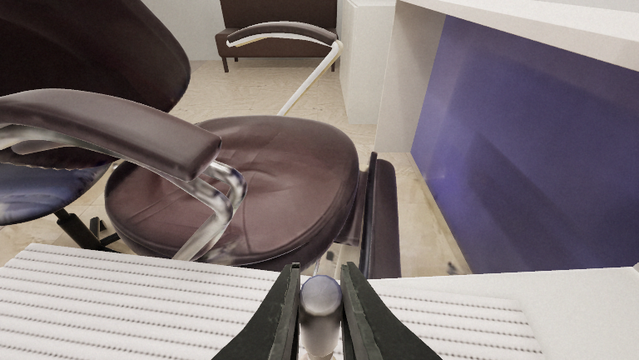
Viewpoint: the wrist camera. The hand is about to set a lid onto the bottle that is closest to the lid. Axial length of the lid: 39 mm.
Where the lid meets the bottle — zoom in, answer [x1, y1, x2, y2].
[270, 260, 370, 360]
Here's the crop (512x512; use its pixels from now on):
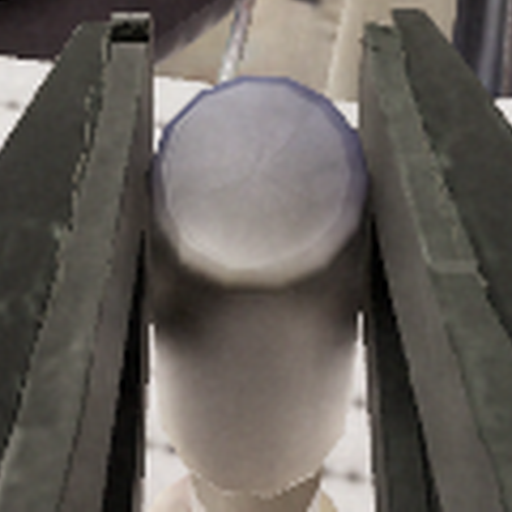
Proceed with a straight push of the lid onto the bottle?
No. Swing the lid's back end 3.2° away from the camera, pivoting on its lower end. Then slide it straight on.
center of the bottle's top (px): (256, 456)
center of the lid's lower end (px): (254, 388)
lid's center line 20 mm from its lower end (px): (256, 289)
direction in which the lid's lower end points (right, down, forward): [-0.01, 0.75, 0.66]
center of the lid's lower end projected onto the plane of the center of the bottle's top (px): (254, 453)
